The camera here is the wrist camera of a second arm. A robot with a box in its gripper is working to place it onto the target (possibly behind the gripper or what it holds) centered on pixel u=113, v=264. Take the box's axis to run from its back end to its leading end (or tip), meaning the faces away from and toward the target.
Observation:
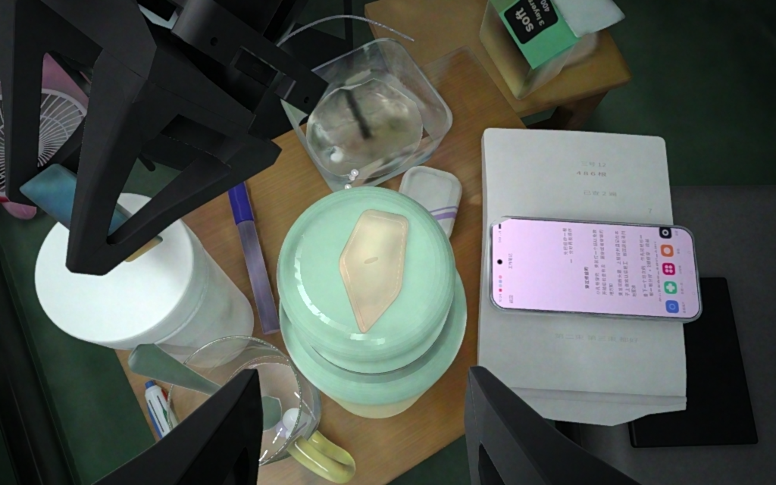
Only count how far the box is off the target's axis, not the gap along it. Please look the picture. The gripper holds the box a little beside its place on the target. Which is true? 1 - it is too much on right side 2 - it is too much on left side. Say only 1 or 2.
1
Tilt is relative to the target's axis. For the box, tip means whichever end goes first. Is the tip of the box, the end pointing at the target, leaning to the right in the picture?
Yes
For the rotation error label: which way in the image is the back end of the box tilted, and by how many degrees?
Left, 9.4°
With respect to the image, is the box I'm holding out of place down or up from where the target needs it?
up
